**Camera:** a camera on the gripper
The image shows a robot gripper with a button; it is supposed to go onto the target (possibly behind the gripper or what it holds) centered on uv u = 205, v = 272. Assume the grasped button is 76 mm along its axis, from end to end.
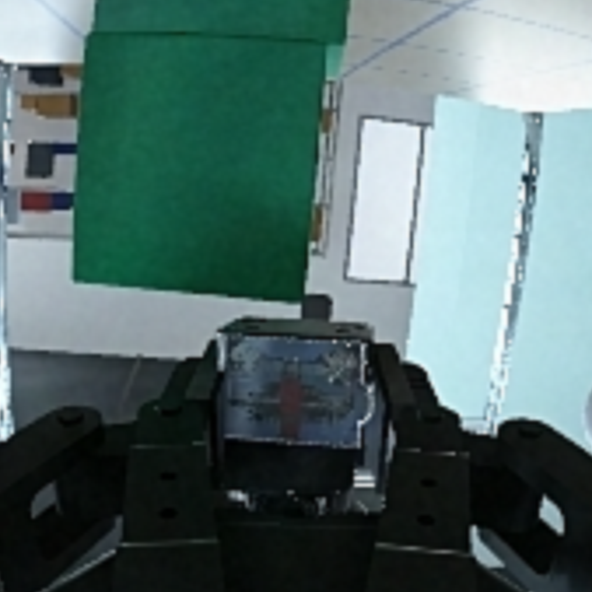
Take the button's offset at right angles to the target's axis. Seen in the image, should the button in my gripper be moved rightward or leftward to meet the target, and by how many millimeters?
Leftward, 23 mm

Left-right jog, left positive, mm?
23 mm

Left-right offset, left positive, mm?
-23 mm

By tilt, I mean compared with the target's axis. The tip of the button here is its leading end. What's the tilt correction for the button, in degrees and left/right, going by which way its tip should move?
3° right

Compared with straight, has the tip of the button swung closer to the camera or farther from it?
farther
